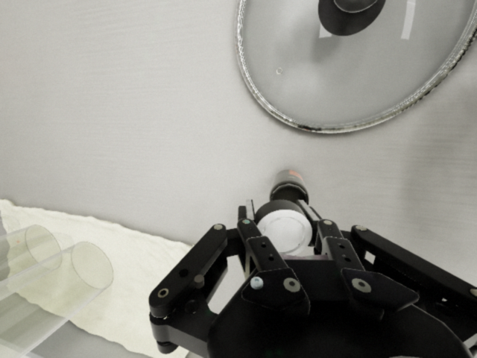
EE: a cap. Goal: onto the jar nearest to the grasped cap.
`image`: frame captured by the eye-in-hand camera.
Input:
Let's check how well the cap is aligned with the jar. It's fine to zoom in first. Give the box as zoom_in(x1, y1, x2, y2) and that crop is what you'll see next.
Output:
zoom_in(230, 160, 330, 260)
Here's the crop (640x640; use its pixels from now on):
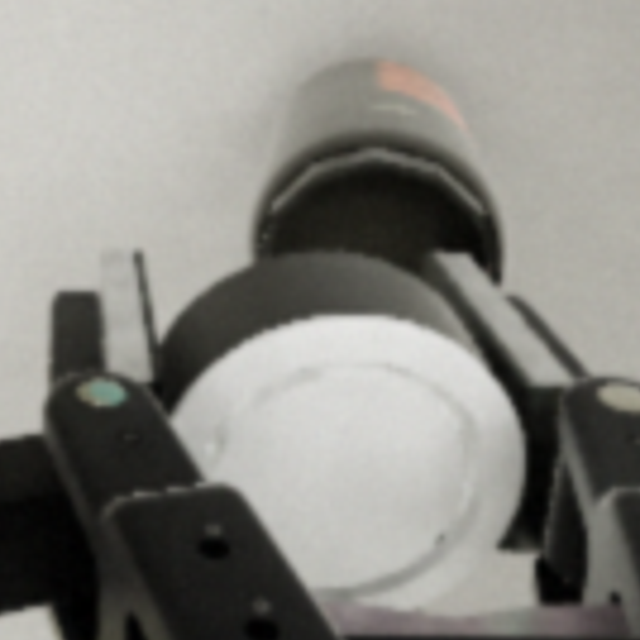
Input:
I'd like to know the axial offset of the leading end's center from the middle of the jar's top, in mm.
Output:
35.0 mm
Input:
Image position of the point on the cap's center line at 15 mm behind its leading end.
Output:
[336, 475]
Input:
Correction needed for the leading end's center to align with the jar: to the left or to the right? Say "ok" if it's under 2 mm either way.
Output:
right
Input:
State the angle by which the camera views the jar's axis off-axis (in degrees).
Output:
19.4°
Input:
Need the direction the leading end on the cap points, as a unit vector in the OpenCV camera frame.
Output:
[0.00, -0.35, 0.94]
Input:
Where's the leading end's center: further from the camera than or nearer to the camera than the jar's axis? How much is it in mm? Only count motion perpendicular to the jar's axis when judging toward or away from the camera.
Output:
further, 4.5 mm
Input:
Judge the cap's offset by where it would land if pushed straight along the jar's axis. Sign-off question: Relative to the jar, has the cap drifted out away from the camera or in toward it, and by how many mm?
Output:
Out away from the camera, 4.5 mm
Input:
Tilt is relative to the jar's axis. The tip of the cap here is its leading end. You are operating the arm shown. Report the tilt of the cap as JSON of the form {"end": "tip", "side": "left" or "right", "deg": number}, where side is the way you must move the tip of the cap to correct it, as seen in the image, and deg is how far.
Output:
{"end": "tip", "side": "right", "deg": 13.9}
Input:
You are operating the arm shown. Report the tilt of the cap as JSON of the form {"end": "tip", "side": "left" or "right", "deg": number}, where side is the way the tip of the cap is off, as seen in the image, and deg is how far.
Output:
{"end": "tip", "side": "left", "deg": 13.9}
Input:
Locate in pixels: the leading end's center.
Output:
[308, 398]
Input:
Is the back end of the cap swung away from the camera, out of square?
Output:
Yes
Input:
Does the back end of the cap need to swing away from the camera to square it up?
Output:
No
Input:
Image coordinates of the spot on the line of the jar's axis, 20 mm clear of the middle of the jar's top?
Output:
[379, 322]
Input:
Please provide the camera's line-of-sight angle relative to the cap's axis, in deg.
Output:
36.1°
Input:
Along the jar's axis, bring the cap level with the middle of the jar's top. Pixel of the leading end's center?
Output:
[316, 298]
